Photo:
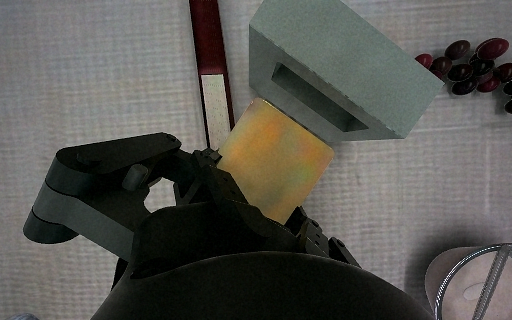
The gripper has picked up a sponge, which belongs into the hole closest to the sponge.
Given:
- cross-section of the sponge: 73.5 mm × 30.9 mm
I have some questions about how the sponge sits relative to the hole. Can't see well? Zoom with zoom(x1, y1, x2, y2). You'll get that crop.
zoom(200, 30, 420, 250)
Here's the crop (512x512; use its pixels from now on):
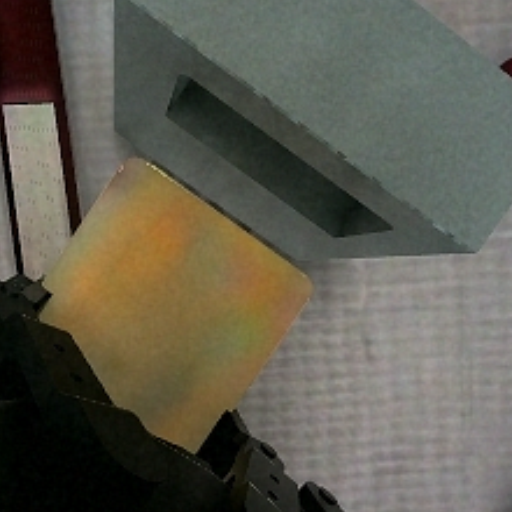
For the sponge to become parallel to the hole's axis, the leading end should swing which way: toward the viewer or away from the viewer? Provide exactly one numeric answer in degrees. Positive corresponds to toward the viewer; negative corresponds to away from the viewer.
0.7
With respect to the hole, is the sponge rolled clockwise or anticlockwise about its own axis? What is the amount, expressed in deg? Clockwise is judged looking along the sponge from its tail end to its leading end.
1.6 degrees clockwise
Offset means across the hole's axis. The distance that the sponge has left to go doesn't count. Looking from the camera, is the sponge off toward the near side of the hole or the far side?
Far side
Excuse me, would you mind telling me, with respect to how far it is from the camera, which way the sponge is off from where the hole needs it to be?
Too far from the camera
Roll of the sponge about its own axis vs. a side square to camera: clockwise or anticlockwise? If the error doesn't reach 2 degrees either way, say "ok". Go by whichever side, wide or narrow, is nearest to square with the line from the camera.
clockwise
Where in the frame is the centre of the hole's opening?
(268, 166)
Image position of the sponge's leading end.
(216, 222)
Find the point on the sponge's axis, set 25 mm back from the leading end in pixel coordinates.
(175, 283)
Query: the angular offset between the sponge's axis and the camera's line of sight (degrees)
76.6
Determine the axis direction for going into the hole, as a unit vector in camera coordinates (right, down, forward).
[0.56, -0.83, -0.04]
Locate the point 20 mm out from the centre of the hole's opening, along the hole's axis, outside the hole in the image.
(234, 217)
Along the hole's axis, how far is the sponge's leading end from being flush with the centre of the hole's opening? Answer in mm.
23 mm
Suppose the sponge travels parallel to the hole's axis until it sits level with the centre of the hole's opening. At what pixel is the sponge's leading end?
(255, 165)
